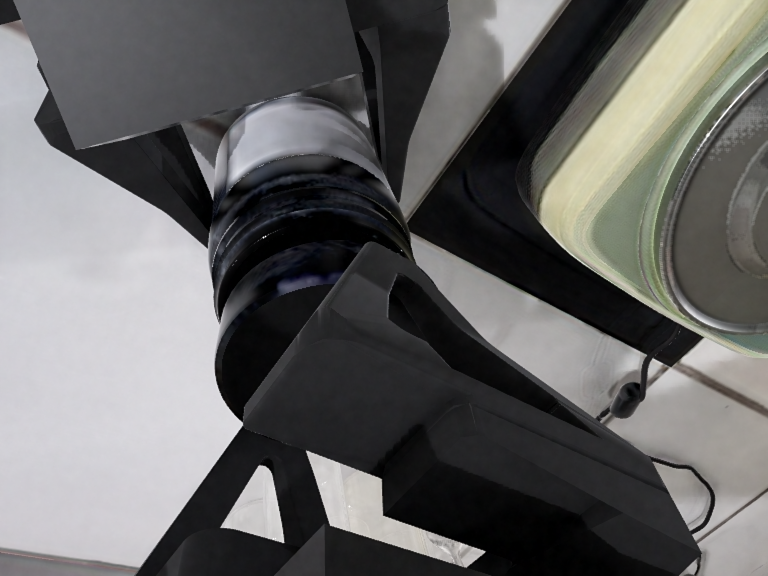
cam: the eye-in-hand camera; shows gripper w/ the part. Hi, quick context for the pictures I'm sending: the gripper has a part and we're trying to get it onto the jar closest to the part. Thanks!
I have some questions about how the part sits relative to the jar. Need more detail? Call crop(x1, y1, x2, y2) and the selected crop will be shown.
crop(10, 80, 470, 540)
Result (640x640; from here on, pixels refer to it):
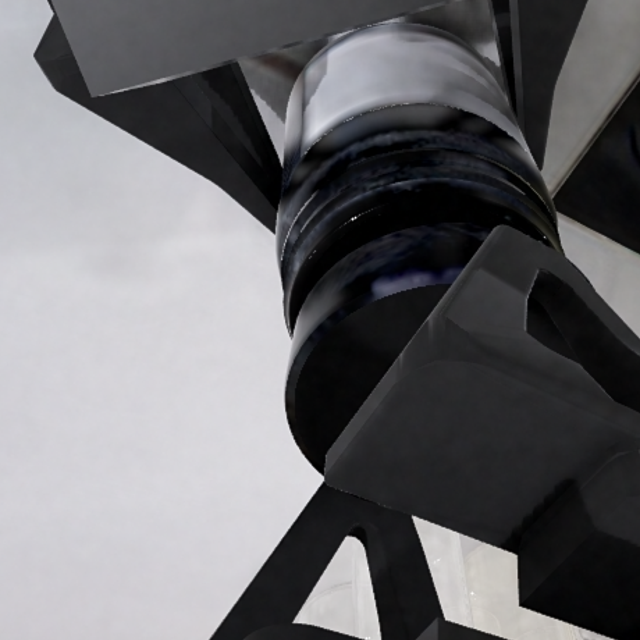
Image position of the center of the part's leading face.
[453, 354]
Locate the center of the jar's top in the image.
[433, 316]
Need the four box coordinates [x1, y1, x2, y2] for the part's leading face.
[293, 221, 608, 461]
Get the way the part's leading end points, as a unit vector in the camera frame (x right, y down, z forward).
[-0.09, -0.58, 0.81]
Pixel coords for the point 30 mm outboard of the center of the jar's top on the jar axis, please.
[452, 418]
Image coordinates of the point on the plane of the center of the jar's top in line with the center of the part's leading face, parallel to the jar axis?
[451, 343]
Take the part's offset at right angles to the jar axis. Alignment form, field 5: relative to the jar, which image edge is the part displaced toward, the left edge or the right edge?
Right edge
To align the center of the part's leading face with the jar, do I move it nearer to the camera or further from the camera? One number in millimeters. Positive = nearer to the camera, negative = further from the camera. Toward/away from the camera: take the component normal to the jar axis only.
8
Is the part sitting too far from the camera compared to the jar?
Yes
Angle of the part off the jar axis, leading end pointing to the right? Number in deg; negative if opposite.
6
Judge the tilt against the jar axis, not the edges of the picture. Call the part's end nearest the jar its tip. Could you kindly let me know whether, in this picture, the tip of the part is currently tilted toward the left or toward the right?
The tip is tilted toward the right.
